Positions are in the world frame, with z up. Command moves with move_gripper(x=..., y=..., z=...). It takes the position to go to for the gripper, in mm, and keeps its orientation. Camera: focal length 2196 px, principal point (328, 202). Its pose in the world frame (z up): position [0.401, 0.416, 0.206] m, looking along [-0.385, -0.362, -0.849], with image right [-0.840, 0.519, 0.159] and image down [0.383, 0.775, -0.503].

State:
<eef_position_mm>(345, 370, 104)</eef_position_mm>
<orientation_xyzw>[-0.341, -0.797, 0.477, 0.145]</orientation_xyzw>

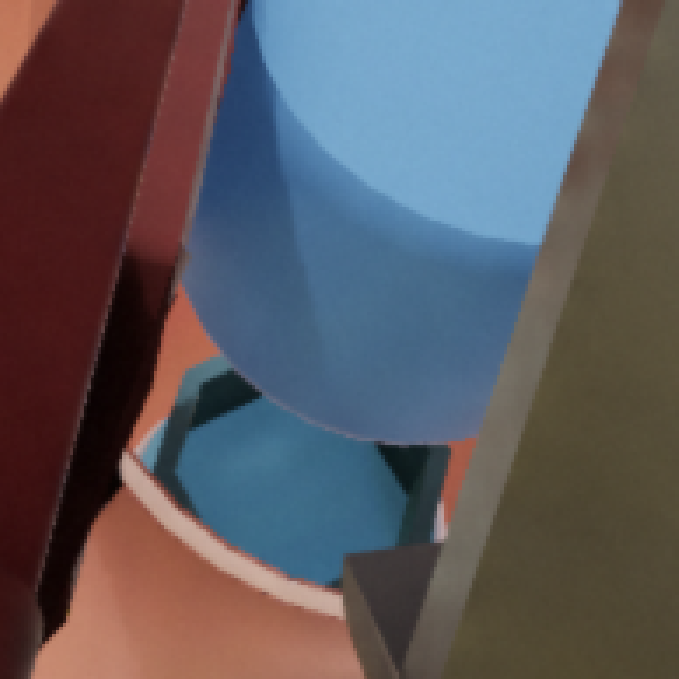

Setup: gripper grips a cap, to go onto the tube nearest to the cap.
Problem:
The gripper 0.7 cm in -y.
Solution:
move_gripper(x=345, y=363, z=104)
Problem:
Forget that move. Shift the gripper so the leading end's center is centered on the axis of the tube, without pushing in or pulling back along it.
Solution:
move_gripper(x=347, y=372, z=104)
